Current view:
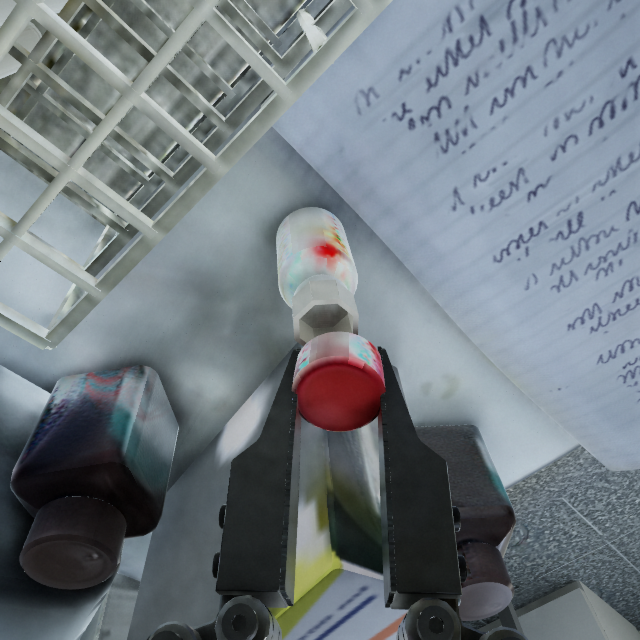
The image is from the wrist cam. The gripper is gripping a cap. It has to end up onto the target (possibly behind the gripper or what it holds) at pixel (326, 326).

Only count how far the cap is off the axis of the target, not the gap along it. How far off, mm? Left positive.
-1.5 mm

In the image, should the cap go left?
Yes

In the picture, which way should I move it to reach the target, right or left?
left

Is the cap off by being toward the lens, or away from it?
Away from the lens, 10.4 mm.

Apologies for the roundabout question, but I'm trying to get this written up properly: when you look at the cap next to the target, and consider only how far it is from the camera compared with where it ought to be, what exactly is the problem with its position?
It's too far from the camera

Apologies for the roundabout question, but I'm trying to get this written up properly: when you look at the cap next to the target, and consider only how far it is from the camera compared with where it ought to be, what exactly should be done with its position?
Move it closer to the camera

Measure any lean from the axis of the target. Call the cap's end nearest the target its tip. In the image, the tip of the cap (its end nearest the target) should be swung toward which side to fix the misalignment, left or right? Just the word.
left

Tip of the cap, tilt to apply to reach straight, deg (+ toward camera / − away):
6°

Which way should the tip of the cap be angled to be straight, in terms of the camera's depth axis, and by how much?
Toward the camera, 6°

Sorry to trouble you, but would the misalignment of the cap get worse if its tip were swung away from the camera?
Yes
